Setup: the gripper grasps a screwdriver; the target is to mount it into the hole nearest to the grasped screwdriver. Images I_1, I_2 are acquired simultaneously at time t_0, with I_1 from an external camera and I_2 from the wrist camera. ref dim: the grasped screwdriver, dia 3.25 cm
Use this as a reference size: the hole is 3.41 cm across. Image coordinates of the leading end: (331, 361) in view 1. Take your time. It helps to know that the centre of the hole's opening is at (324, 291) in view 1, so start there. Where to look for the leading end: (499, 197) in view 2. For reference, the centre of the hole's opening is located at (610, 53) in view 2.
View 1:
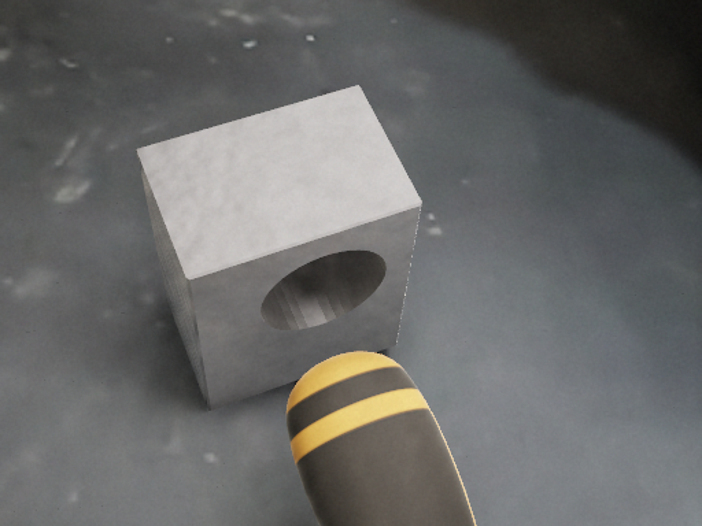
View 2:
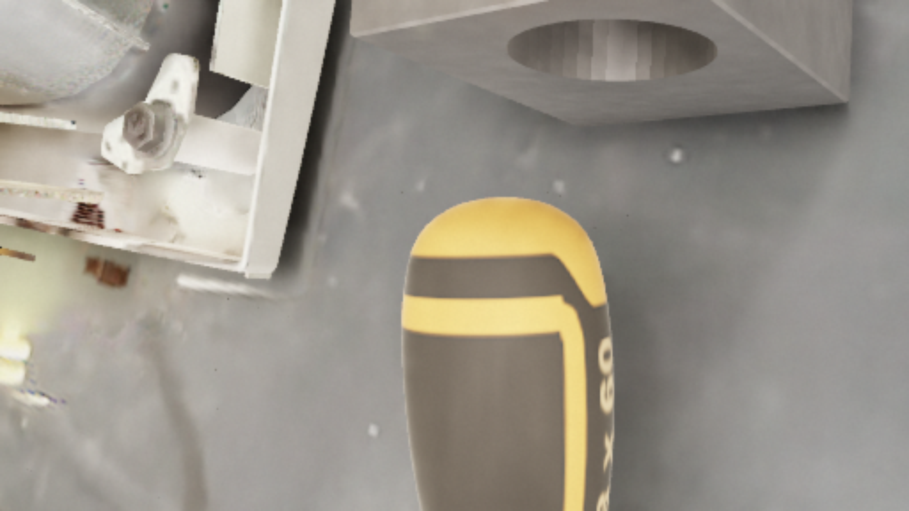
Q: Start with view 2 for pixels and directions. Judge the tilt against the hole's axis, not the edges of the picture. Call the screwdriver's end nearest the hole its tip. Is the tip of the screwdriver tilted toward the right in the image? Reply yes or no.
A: no

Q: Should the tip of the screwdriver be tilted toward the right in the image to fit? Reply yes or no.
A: yes

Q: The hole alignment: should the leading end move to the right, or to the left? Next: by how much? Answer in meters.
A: 0.0161 m right

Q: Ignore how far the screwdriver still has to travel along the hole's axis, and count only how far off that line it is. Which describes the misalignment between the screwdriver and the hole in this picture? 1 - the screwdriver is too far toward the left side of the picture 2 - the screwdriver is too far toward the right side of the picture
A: 1

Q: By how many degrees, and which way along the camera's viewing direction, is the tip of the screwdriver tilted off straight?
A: 8° toward the camera

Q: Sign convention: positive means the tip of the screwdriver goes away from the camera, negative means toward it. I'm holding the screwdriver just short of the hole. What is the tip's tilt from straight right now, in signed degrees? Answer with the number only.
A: -8

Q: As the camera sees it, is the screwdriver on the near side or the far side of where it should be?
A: the near side

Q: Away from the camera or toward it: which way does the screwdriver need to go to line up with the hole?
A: away

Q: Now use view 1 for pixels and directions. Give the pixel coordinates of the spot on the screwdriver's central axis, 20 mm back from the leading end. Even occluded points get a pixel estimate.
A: (365, 443)

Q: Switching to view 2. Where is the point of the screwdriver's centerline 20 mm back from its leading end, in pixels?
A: (503, 326)

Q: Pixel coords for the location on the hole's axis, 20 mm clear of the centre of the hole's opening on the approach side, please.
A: (603, 174)

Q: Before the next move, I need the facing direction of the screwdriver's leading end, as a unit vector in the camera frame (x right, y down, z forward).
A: [-0.03, -1.00, -0.05]

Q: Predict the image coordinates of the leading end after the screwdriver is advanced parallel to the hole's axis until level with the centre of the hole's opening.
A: (509, 33)

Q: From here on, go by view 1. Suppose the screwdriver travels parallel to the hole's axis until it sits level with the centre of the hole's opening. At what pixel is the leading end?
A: (290, 269)

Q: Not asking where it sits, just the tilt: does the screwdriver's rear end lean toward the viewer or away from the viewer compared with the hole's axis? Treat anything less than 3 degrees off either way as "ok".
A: away
